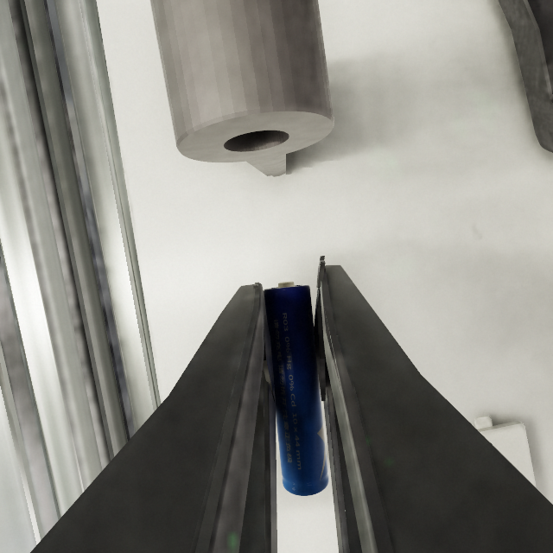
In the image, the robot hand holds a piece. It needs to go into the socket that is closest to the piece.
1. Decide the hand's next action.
Swing the piece's back end 3° to the right and 6° away from the viewer, pivoting on its leading end. Move the piece 2 mm to the left and 4 mm toward the viewer. Then slide it straight in.
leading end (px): [285, 281]
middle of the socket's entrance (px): [256, 141]
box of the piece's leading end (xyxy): [262, 279, 308, 283]
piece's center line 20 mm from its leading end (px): [294, 372]
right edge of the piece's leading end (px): [308, 279]
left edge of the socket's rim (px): [223, 147]
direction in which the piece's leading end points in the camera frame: [-0.10, -1.00, 0.00]
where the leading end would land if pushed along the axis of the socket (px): [264, 146]
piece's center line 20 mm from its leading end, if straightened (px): [299, 369]
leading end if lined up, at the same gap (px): [279, 285]
